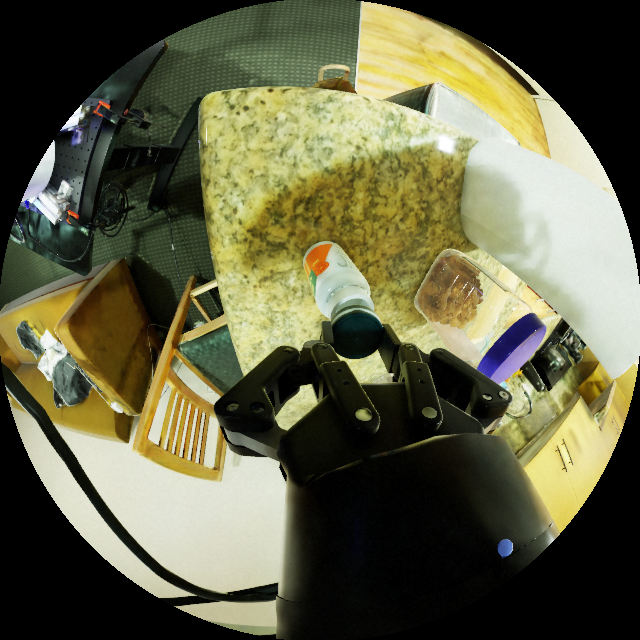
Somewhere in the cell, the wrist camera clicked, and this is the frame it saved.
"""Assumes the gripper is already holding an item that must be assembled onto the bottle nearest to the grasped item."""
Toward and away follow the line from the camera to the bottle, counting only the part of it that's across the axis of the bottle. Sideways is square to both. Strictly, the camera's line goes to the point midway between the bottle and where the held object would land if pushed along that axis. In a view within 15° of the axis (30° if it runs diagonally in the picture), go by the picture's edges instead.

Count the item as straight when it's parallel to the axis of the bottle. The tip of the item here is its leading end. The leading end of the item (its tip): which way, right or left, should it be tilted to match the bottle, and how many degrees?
Left, 6°
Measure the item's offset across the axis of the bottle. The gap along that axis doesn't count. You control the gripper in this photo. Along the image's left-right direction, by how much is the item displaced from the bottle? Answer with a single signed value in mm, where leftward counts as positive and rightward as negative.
+3.7 mm
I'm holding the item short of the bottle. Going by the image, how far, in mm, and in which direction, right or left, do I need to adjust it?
3.7 mm, right
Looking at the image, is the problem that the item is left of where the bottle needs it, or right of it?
It's left of it.
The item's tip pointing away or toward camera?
away
